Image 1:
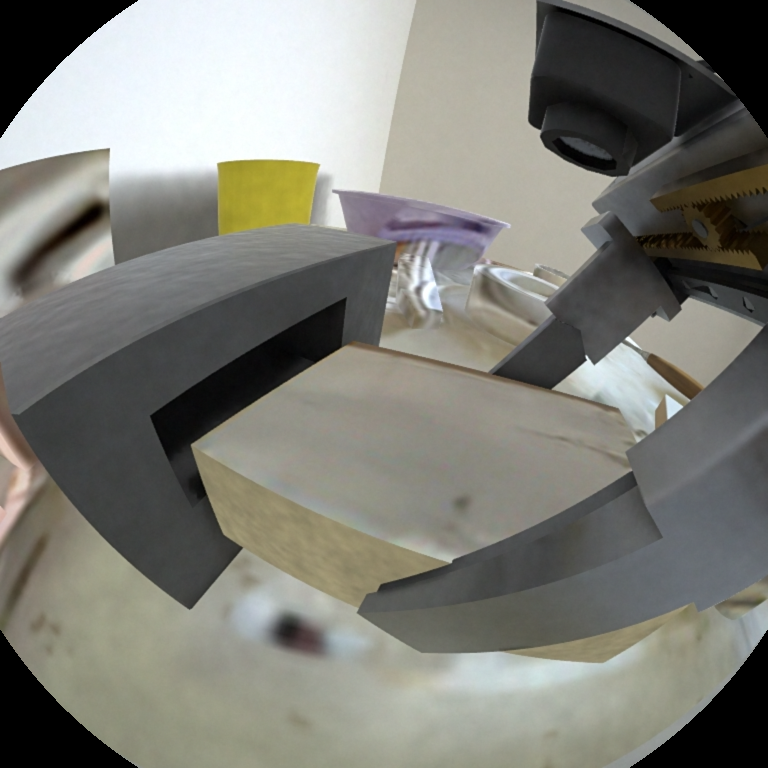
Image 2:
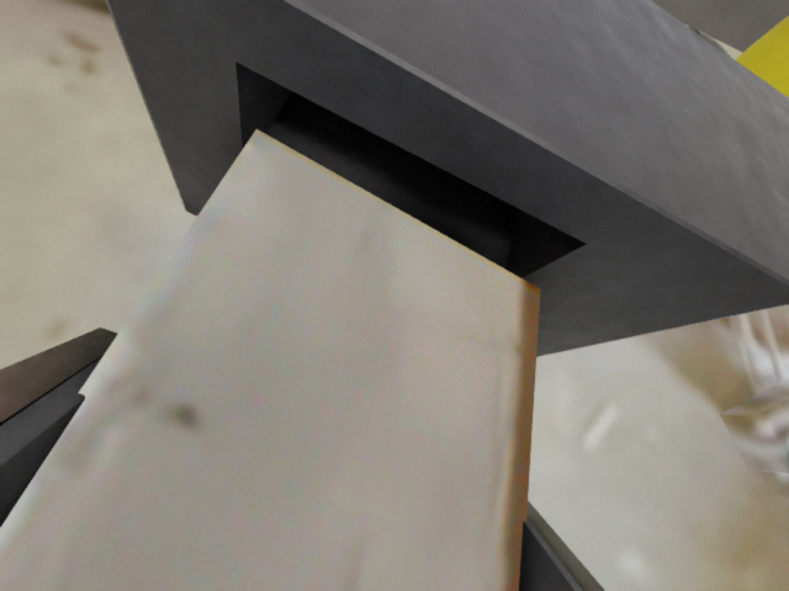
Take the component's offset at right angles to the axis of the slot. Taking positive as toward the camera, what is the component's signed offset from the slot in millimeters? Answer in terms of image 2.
-12.2 mm
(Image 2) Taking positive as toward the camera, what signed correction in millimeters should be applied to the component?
+12.2 mm
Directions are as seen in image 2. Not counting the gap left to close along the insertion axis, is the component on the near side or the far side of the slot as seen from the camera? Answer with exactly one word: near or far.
far
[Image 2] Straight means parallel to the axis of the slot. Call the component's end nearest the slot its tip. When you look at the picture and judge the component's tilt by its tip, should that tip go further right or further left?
The tip should go further right.
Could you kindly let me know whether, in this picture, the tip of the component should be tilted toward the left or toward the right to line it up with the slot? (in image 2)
The tip should be tilted toward the right.
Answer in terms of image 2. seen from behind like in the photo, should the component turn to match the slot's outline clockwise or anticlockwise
anticlockwise
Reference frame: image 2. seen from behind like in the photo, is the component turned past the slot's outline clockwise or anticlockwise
clockwise
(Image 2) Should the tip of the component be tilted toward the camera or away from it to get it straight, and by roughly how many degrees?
Toward the camera, 7°
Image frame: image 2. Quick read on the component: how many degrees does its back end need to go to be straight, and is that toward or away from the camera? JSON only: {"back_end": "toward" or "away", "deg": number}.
{"back_end": "away", "deg": 7}
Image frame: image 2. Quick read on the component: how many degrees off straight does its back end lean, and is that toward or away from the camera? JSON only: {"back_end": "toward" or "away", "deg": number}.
{"back_end": "toward", "deg": 7}
